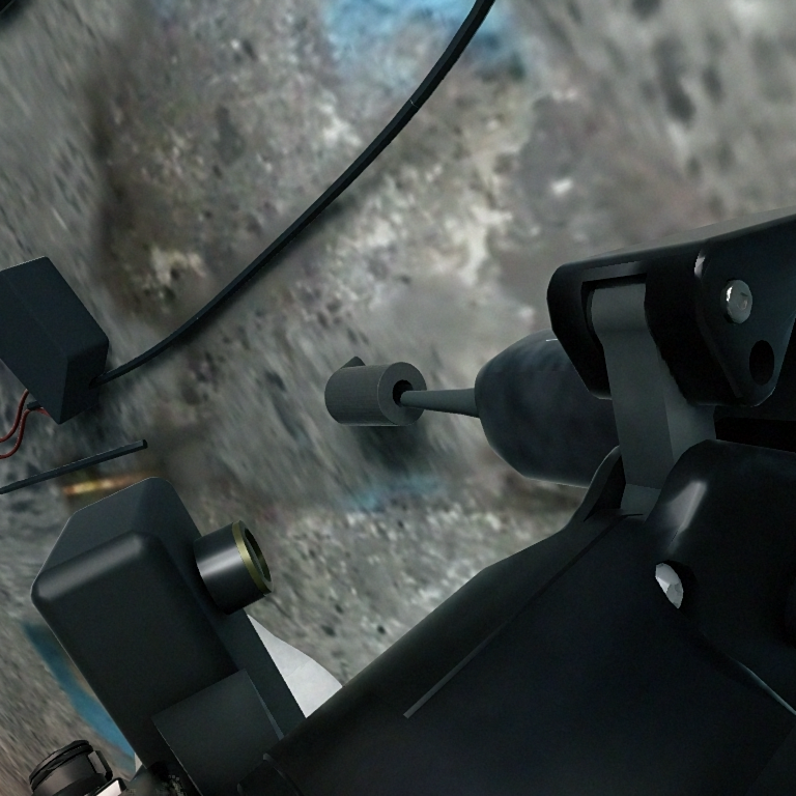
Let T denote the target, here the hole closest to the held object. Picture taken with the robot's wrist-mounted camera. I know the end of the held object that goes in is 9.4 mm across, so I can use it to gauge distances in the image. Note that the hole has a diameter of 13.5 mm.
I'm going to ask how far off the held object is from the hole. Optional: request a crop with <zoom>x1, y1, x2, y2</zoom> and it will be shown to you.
<zoom>360, 350, 480, 470</zoom>
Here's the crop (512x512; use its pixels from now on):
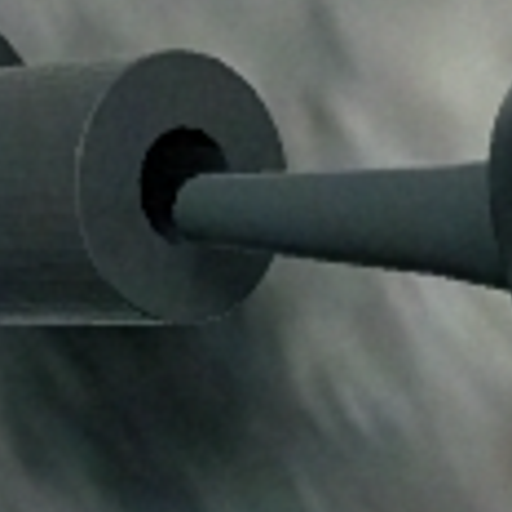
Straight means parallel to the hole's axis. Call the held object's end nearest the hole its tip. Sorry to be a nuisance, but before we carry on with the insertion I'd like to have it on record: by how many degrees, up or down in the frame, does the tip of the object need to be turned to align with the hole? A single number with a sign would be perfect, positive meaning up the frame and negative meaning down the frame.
-3°
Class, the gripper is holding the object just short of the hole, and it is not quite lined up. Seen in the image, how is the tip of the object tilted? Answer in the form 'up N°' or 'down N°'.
up 3°
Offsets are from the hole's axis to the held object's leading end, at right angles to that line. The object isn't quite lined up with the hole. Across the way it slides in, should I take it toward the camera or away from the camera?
away
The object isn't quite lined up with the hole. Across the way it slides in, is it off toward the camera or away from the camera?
toward
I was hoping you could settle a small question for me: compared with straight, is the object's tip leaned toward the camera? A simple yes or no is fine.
No
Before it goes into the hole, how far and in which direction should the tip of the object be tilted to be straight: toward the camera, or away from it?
4° toward the camera
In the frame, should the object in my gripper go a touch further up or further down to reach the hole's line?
up
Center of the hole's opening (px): (186, 187)
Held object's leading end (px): (202, 210)
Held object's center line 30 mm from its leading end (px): (374, 218)
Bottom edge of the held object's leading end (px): (202, 246)
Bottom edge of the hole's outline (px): (189, 248)
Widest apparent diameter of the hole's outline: 121 px
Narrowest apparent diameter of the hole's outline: 93 px
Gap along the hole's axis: 6.6 mm
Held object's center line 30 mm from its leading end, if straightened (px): (391, 204)
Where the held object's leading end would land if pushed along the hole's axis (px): (164, 212)
